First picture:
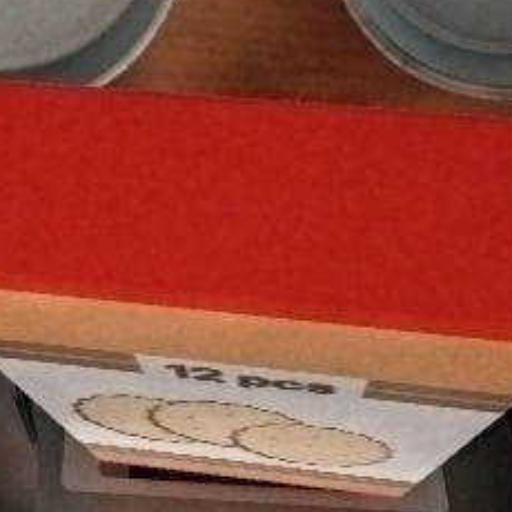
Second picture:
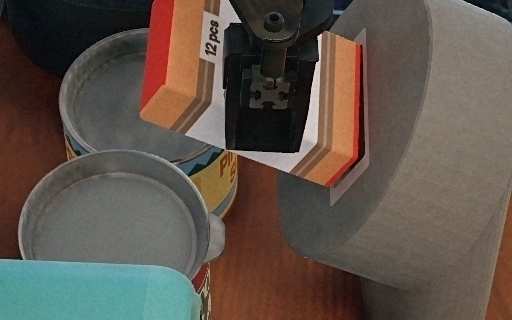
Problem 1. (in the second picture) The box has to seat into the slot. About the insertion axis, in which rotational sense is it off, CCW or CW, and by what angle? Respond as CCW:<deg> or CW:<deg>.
CW:4

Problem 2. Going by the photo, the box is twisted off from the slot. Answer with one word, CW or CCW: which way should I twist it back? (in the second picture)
CCW

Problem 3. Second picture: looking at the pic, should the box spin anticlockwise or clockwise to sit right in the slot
anticlockwise

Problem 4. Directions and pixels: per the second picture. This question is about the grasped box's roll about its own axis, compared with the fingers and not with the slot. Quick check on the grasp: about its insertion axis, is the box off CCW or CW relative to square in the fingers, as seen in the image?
CW

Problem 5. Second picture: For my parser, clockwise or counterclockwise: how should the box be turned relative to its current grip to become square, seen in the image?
counterclockwise
